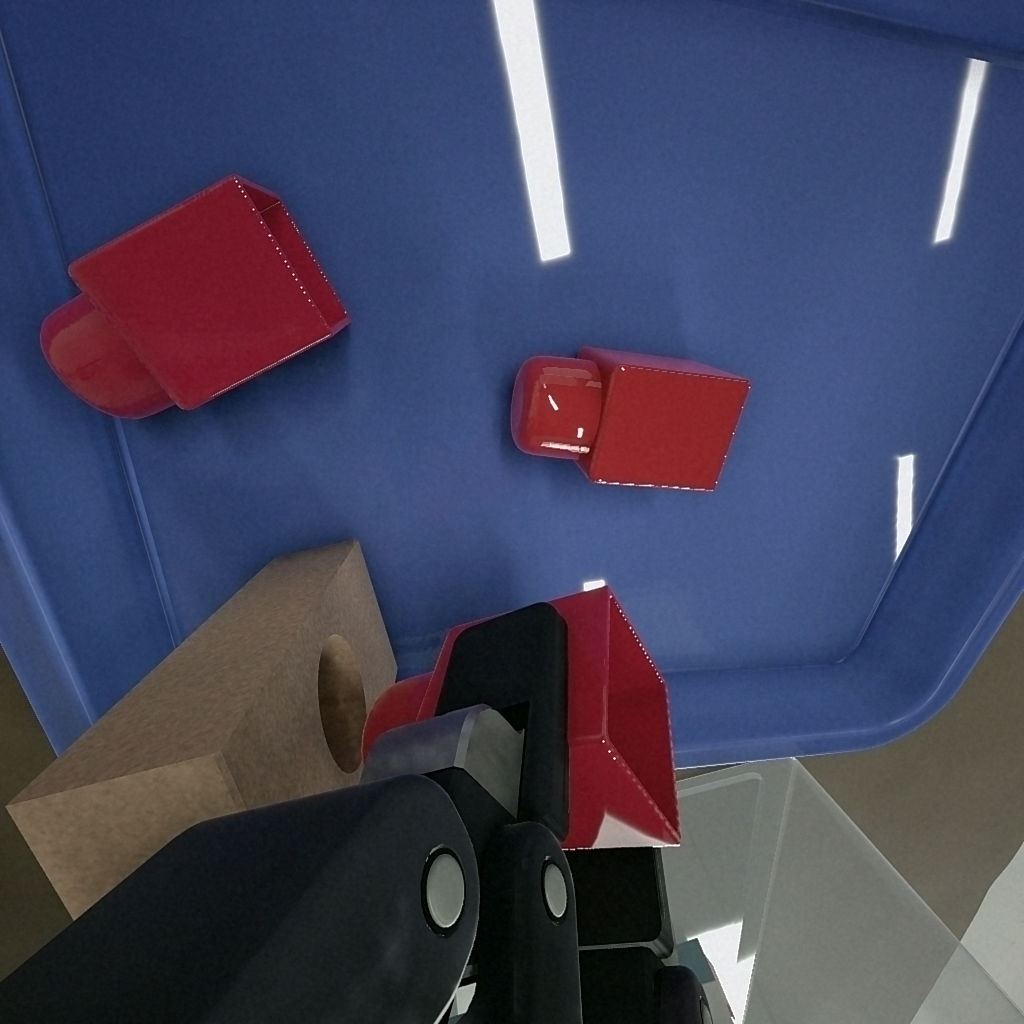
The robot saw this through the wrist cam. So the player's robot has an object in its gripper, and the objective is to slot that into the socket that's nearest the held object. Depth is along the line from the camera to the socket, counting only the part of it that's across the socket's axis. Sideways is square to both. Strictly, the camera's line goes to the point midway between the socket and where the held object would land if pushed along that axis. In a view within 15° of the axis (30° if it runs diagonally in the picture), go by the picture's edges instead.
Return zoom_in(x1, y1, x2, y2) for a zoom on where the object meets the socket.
zoom_in(290, 524, 790, 1024)
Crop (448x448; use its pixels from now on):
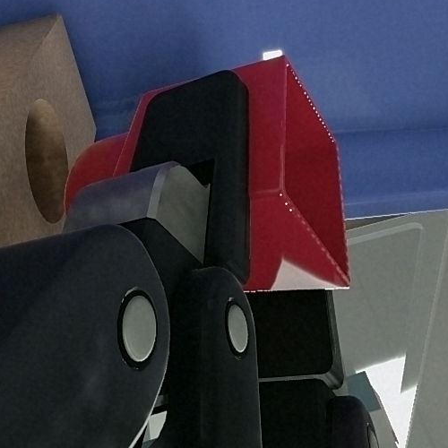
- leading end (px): (95, 198)
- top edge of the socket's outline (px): (42, 99)
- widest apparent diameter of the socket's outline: 126 px
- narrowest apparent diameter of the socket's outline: 42 px
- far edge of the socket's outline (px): (67, 156)
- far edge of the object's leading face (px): (125, 189)
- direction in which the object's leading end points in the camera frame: [-0.85, 0.32, 0.41]
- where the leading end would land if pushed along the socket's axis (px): (47, 210)
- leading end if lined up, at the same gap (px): (93, 147)
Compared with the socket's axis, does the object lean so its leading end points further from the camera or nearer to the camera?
further
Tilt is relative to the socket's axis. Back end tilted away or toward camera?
toward
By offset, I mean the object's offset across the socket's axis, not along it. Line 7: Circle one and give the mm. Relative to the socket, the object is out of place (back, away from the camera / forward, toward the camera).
Forward, toward the camera, 5.5 mm
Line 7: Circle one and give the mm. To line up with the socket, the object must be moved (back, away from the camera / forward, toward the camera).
Back, away from the camera, 5.5 mm
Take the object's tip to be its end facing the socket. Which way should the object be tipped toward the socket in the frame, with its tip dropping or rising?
dropping
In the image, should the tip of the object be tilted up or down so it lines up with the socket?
down
